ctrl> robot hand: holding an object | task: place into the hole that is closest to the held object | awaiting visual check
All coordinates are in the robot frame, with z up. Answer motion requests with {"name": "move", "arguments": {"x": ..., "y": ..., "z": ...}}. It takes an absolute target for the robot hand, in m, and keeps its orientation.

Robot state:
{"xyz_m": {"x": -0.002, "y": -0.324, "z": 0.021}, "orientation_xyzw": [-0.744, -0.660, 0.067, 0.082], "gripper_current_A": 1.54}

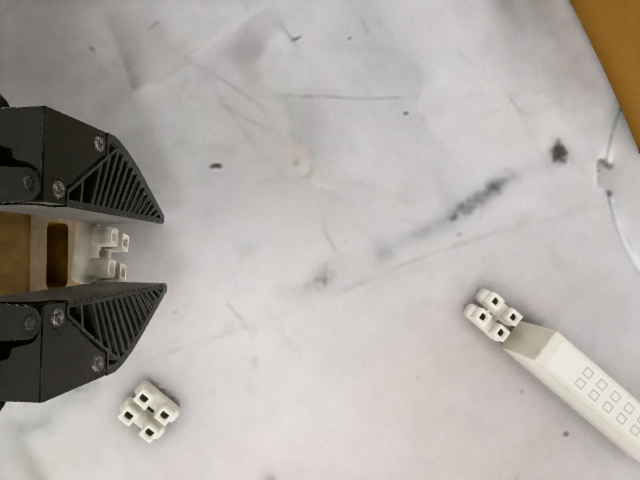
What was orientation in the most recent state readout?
[-0.744, -0.660, 0.067, 0.082]
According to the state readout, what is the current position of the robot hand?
{"x": -0.002, "y": -0.324, "z": 0.021}
